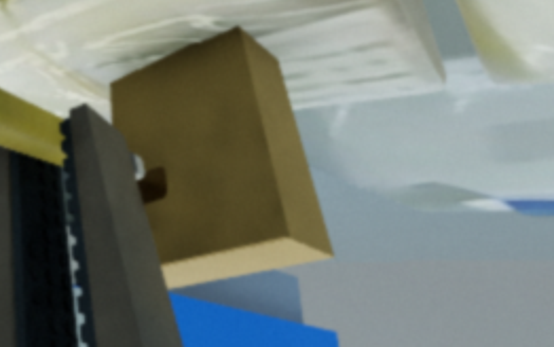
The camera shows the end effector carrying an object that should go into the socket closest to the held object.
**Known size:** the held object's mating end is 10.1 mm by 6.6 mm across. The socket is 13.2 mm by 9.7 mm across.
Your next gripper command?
Tilt the object's back end 19° away from the viewer, pivoting on its leading end. Roll it 5° clockwise, as seen from its back end. Move the object 1.8 mm toward the bottom of the picture. Then push it straight in.
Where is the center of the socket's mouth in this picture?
(149, 186)
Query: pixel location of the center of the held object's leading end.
(130, 171)
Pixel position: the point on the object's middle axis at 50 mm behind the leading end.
(42, 135)
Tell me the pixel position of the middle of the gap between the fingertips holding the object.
(62, 151)
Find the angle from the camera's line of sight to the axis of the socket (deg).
41°
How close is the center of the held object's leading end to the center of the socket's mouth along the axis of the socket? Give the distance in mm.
10.4 mm
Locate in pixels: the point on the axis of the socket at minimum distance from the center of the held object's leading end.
(127, 177)
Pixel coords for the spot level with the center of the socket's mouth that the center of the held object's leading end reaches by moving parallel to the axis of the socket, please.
(151, 180)
